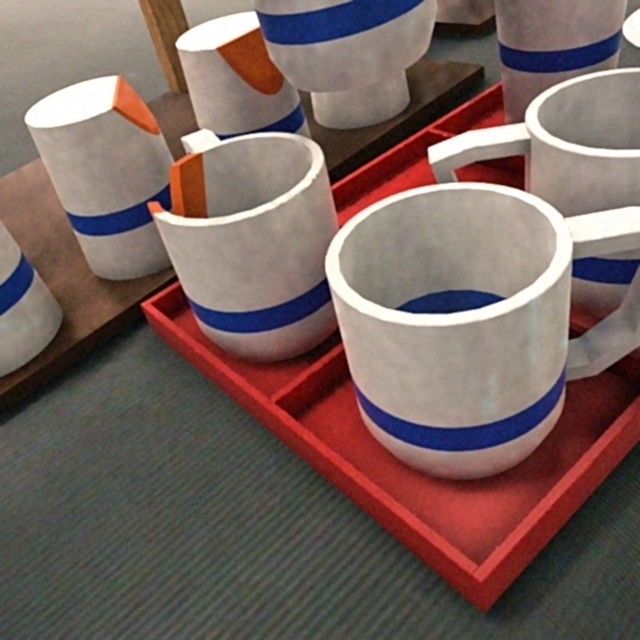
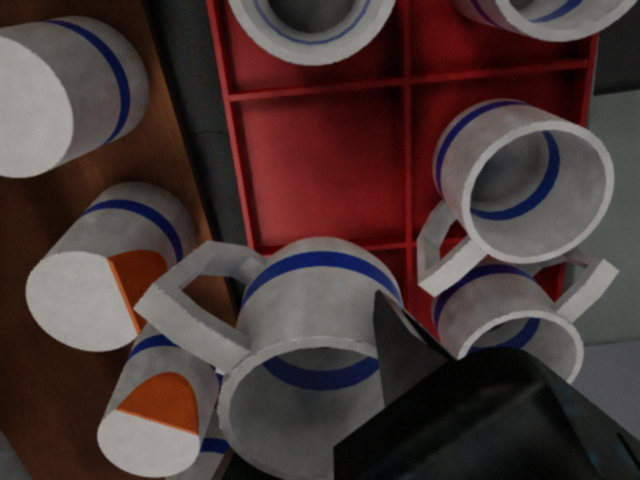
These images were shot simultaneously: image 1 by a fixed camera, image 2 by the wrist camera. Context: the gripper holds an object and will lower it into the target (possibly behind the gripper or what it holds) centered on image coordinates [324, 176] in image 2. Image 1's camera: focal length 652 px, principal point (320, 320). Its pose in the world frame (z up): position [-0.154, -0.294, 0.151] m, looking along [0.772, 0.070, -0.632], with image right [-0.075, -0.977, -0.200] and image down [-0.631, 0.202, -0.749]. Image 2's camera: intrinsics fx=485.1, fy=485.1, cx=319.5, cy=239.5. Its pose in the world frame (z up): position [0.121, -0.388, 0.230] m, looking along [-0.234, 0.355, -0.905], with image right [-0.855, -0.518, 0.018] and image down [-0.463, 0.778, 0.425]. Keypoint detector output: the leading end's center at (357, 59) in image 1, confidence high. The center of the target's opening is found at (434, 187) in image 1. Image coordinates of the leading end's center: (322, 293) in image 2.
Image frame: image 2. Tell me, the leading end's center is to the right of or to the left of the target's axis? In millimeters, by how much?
left, 4 mm
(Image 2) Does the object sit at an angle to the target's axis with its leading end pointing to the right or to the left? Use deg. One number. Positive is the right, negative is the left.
1
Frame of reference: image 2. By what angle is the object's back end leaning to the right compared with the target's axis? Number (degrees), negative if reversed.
-1
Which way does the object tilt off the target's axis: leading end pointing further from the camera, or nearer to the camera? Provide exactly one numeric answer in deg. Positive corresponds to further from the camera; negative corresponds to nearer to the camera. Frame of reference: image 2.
-4
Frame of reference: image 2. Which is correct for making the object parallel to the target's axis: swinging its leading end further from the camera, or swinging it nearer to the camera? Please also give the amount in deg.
further, 4°
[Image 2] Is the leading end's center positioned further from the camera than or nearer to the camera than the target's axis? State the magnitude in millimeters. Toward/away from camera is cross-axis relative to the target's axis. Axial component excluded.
further, 25 mm
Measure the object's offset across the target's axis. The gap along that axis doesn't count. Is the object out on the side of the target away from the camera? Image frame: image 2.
Yes
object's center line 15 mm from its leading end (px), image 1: (347, 13)
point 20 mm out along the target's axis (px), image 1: (429, 142)
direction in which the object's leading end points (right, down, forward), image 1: [0.26, 0.72, 0.64]
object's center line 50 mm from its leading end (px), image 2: (322, 396)
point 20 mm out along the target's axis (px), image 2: (325, 191)
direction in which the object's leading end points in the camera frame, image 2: [0.00, -0.48, 0.88]
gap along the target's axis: 61 mm
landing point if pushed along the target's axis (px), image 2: (319, 227)
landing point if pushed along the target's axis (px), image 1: (383, 214)
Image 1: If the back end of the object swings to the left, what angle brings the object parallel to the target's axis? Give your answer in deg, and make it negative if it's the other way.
-4
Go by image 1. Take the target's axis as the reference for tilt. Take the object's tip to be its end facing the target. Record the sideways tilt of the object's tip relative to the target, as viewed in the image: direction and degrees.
Right, 4°
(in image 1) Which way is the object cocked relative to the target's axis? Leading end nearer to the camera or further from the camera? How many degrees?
further, 1°
